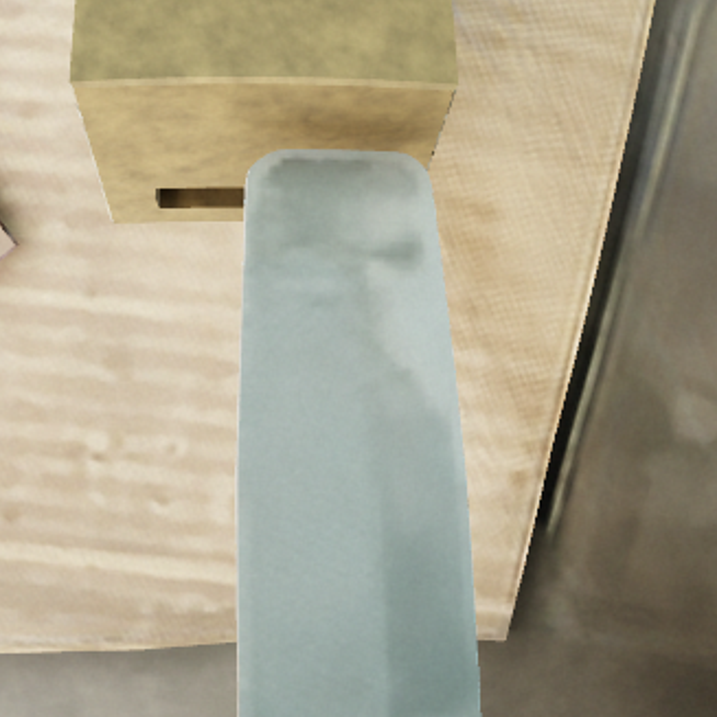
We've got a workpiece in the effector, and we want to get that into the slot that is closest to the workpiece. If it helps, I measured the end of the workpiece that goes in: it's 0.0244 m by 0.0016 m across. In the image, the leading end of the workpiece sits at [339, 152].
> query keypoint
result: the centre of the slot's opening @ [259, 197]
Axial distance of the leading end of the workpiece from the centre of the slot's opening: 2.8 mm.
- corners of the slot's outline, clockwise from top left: [153, 188], [366, 189], [361, 209], [157, 208]
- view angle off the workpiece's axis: 51 degrees
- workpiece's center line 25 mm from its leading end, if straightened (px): [343, 334]
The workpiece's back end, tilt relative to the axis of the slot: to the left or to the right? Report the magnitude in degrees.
1 degree right
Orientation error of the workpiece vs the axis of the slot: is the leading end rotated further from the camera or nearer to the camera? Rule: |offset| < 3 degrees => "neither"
further
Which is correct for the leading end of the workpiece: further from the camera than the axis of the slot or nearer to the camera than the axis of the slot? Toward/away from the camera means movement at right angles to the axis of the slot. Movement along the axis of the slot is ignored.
nearer
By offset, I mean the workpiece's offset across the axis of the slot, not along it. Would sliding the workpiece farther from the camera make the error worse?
No
